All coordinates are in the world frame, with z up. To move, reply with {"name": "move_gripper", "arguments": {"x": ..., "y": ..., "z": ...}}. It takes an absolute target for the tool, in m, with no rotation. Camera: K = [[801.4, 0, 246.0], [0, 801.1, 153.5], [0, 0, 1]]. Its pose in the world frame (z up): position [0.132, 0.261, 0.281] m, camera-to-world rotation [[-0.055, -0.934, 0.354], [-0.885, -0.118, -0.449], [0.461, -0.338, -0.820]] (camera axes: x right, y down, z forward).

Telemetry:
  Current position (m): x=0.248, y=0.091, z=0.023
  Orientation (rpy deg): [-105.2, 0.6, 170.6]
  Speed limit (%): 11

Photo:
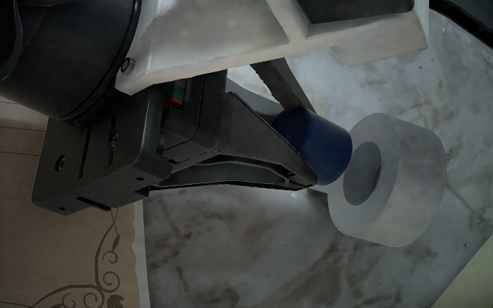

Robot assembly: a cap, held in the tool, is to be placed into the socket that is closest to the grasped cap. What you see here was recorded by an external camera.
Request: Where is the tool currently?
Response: x=0.248, y=0.091, z=0.023
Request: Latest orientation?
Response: [-105.2, 0.6, 170.6]
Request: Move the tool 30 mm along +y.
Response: {"name": "move_gripper", "arguments": {"x": 0.248, "y": 0.121, "z": 0.023}}
